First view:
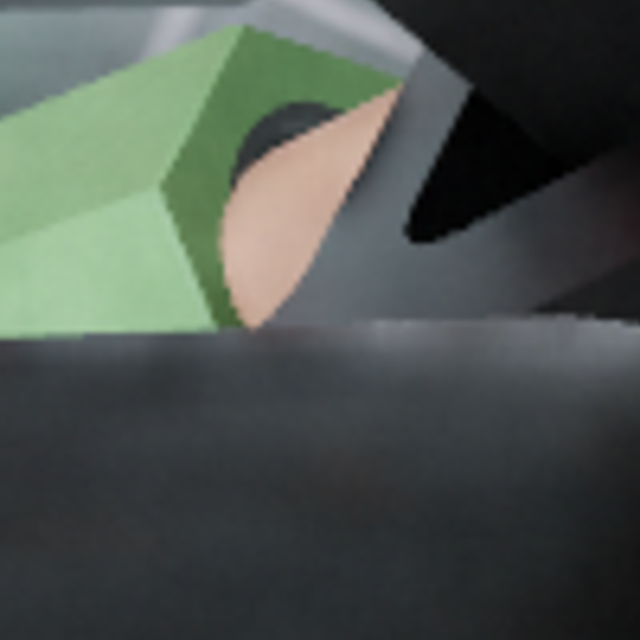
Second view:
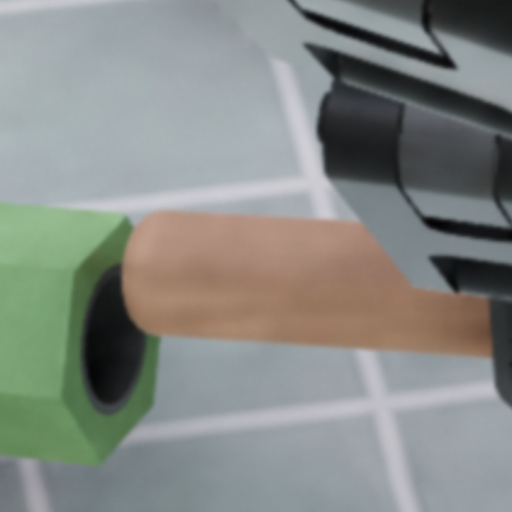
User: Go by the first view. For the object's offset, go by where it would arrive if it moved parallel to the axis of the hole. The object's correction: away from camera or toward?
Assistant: Away from the camera.

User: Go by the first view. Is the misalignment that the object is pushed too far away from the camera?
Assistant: No

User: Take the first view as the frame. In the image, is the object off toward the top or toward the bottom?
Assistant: Bottom

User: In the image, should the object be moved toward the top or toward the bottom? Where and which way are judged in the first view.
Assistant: Top

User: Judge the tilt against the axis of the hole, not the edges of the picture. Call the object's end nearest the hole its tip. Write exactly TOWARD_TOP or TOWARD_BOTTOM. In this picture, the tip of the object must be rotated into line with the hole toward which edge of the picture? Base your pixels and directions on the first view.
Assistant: TOWARD_TOP

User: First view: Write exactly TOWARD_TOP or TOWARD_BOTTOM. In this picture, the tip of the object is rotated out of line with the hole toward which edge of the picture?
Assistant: TOWARD_BOTTOM
